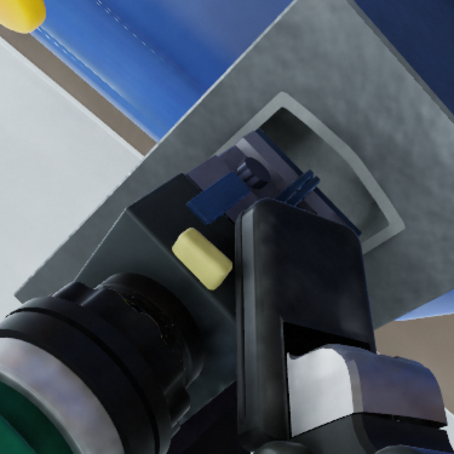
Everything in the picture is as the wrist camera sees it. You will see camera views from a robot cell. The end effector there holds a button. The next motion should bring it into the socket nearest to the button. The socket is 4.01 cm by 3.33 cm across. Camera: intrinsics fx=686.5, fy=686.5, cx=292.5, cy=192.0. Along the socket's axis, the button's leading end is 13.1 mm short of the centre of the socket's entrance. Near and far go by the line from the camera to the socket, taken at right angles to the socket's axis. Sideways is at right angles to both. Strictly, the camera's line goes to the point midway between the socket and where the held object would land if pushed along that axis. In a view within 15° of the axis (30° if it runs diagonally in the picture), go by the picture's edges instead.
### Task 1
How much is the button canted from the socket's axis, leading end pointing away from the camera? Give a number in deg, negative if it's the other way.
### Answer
1
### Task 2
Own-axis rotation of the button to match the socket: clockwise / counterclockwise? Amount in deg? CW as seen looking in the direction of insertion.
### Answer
7 degrees clockwise
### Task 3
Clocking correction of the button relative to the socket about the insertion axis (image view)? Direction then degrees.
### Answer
CW 7 deg
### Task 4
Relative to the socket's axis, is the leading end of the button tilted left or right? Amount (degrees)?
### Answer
6 degrees right
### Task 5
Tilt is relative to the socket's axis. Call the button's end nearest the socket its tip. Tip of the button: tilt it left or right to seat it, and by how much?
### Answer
Left by 6°
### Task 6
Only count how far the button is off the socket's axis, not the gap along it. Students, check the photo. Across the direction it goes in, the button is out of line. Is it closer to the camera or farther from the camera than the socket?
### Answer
Closer
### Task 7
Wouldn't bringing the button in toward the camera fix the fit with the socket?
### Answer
No
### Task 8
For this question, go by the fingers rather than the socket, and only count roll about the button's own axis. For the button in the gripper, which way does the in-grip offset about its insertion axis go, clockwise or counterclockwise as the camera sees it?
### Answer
counterclockwise
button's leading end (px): (268, 223)
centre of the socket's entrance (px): (284, 206)
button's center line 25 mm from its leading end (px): (198, 286)
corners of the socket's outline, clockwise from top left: (184, 195), (290, 98), (399, 219), (279, 295)
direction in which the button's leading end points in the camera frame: [0.46, -0.40, 0.79]
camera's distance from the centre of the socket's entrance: 15.2 cm
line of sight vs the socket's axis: 40 degrees
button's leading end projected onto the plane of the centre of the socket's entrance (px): (294, 191)
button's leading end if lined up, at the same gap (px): (258, 238)
